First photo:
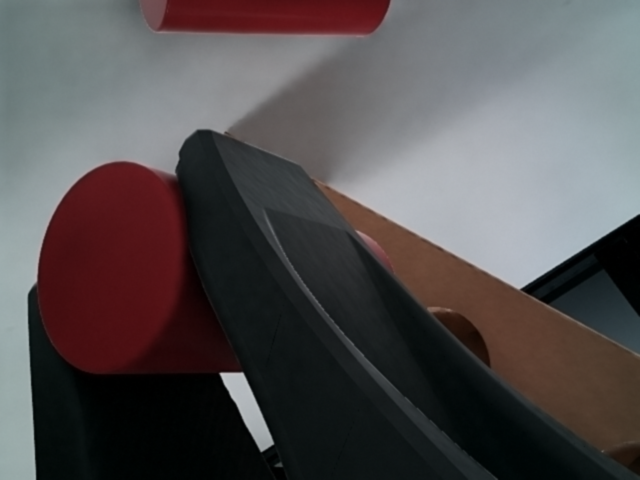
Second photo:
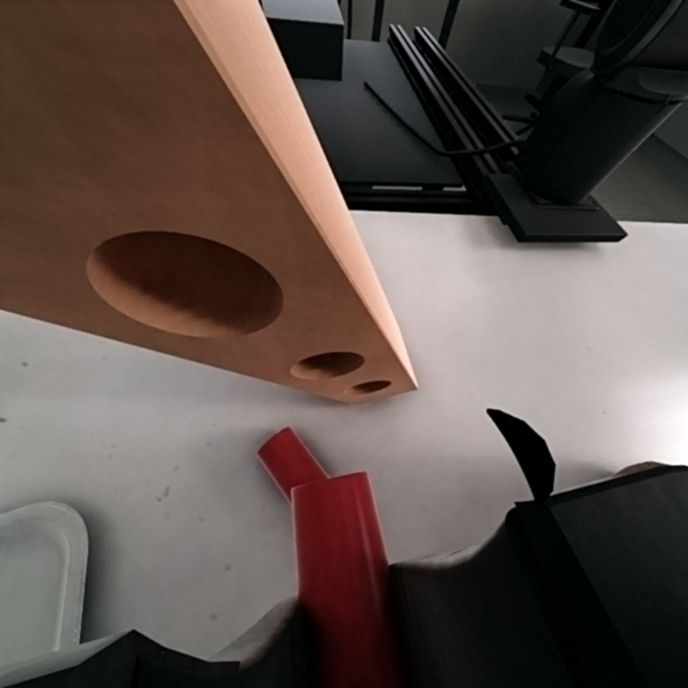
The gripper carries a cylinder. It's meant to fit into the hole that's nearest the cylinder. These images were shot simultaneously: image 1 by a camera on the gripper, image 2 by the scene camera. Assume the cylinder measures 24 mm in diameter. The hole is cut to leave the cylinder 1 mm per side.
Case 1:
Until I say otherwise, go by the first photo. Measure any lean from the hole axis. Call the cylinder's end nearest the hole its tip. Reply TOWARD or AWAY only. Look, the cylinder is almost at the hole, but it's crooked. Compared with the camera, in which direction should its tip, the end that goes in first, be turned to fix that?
TOWARD
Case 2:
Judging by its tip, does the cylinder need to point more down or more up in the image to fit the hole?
down
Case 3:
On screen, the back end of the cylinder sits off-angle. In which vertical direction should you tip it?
Up
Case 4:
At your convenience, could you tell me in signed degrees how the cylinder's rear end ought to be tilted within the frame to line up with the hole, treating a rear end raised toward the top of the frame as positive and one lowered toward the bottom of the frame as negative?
+5°
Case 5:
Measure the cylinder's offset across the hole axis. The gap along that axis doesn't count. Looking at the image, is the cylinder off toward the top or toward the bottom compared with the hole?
It's off toward the top of the image.
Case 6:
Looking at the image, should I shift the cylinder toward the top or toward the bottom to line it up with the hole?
Shift it toward the bottom of the image.
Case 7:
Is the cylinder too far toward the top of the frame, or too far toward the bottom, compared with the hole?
Too far toward the top
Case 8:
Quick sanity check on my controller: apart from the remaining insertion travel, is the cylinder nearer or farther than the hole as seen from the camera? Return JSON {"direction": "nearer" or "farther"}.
{"direction": "farther"}
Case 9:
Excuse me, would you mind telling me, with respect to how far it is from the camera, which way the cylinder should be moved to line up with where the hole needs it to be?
Nearer the camera
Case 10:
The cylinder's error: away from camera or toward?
Away from the camera.
